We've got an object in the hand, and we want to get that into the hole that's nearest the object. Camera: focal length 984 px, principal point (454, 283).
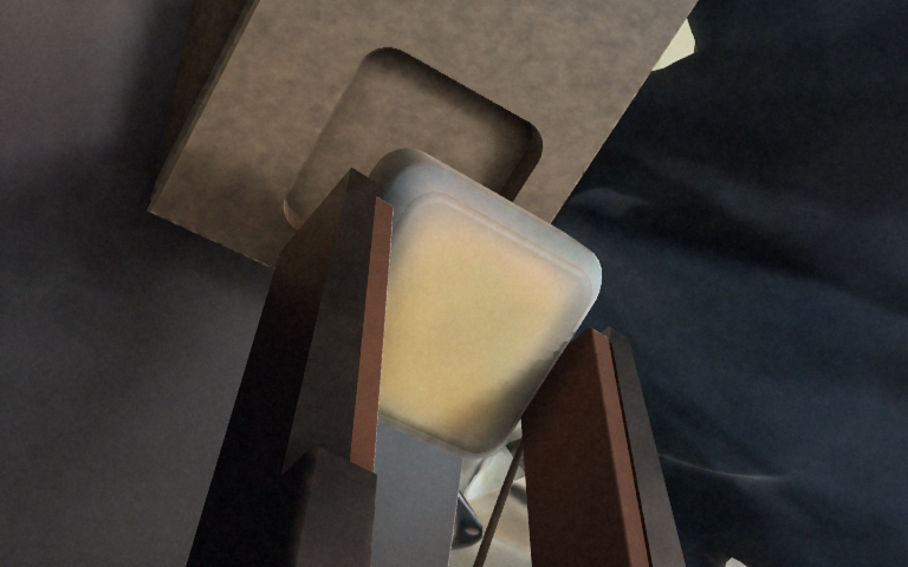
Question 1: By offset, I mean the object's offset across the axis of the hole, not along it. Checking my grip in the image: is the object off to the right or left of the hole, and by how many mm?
Left, 3.4 mm
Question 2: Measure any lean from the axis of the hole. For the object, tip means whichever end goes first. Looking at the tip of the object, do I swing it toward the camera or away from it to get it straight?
Toward
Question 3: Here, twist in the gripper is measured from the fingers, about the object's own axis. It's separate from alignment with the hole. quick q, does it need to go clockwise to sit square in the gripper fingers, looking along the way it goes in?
yes
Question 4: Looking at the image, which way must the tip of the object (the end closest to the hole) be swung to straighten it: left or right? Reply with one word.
right
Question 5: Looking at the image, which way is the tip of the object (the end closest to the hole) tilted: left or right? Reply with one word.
left
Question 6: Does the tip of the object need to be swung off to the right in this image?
Yes.
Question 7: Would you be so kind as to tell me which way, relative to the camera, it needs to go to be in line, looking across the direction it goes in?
Toward the camera
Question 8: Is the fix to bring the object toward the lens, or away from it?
Toward the lens, 4.0 mm.
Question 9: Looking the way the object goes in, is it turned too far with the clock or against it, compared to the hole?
With it
